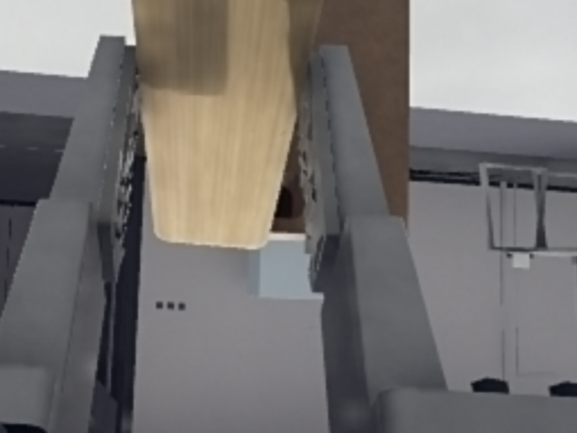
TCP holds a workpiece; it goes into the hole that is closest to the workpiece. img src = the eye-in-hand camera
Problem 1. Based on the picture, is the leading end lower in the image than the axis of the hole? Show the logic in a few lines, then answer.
Leading end at (211, 229), hole at (248, 193)
Gap along the axis ≈ 7.4 mm
Pushed straight in, it lands at (211, 230)
Its miss has a component of 36.2 px toward the bottom of the picture
Scale that way ≈ 3.85 px/mm
Offset = 36.2 / 3.85 = 9.4 mm
So: Yes

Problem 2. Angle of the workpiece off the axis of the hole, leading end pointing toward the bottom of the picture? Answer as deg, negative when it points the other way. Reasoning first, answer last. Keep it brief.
Leading end at (211, 229)
50 mm back along its center line: (217, 125)
If it were straight, that would be at (209, 219)
The difference has a component of 95.6 px toward the top of the picture
At about 5.24 px/mm, that's 95.6 / 5.24 = 18.2 mm
Its back end leans asin(18.2 / 50) = 21° that way, so its leading end points toward the bottom of the picture
So: 21

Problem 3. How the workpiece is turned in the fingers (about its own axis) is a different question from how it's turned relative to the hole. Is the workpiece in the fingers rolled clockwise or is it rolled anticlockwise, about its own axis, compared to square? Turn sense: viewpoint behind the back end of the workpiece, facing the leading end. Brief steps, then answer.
Across its leading end, its midline runs from (155, 224) to (267, 233)
Square in the fingers, that would run from (155, 226) to (267, 231)
So it's rolled about 2° clockwise
So: Clockwise

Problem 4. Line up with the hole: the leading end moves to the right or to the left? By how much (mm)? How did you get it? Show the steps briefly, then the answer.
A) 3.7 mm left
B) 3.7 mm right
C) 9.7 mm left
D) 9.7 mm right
Leading end at (211, 229), hole at (248, 193)
Gap along the axis ≈ 7.4 mm
Pushed straight in, it lands at (211, 230)
Its miss has a component of 37.2 px to the left
Scale that way ≈ 3.84 px/mm
Offset = 37.2 / 3.84 = 9.7 mm
So: D
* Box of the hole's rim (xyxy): [189, 168, 307, 218]
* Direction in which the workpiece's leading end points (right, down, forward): [0.01, 0.49, 0.87]
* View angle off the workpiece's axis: 23°
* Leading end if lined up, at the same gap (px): (249, 191)
